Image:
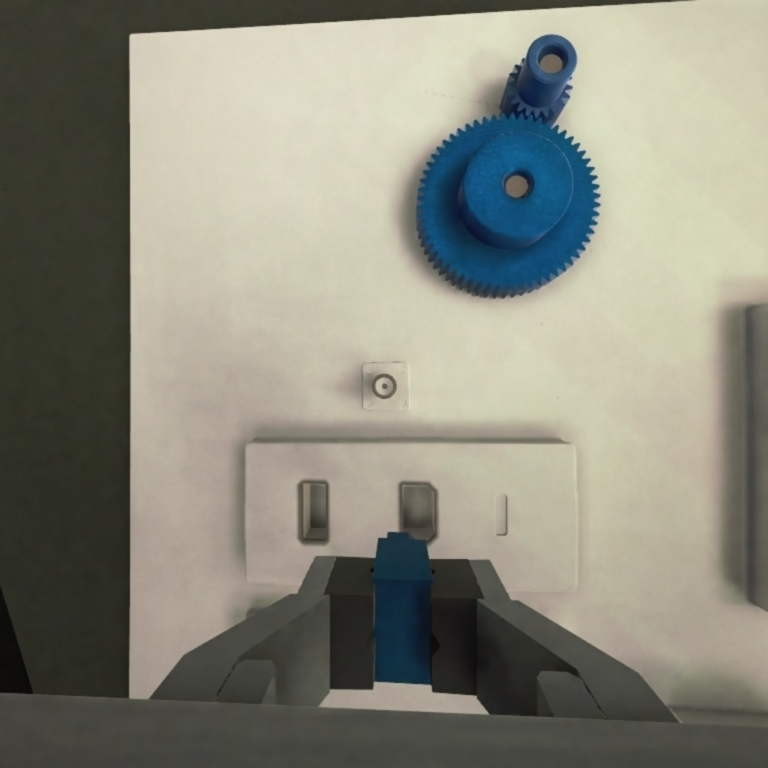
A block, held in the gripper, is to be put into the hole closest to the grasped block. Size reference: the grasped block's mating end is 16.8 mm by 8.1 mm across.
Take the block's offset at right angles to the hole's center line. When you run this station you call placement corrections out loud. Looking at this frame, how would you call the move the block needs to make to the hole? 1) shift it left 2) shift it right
2
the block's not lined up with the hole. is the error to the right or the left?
to the left
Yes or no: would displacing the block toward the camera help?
Yes
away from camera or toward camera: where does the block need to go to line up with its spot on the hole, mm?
toward camera, 3 mm
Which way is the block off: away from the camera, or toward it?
away
